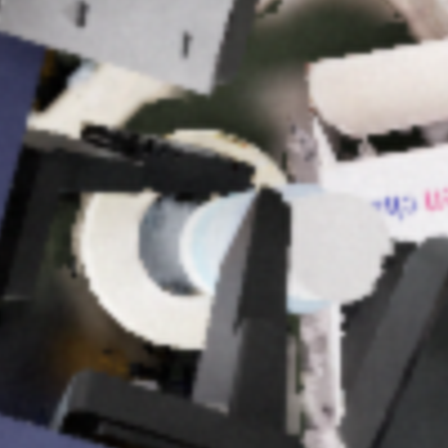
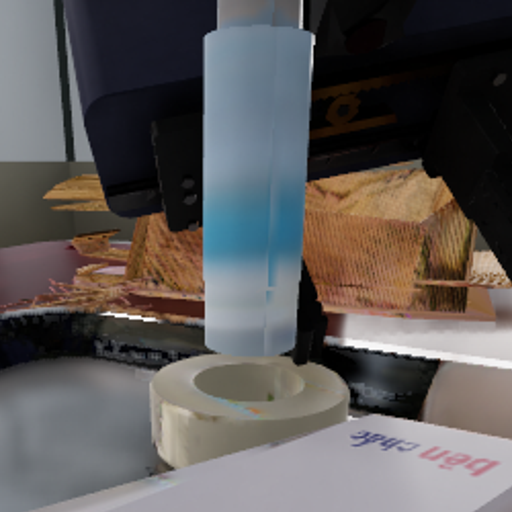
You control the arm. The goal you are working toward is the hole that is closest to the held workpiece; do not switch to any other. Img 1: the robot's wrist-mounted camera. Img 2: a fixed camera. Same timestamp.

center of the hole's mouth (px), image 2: (248, 381)
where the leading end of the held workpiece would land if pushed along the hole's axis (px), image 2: (248, 388)
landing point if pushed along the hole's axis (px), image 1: (218, 248)
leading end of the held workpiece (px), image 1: (228, 248)
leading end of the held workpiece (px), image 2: (249, 342)
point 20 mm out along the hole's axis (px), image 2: (250, 302)
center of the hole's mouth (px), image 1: (197, 238)
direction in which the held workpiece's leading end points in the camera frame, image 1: [-0.29, -0.01, 0.96]
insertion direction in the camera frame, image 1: [-0.29, -0.02, 0.96]
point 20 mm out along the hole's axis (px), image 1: (214, 238)
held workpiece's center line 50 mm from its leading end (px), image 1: (283, 247)
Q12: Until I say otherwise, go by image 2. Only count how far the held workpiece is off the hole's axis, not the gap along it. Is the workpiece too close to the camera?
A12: Yes.
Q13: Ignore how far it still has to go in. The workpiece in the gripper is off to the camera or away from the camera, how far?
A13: To the camera, 5 mm.
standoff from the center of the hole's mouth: 12 mm
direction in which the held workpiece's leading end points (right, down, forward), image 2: [0.00, 0.94, 0.33]
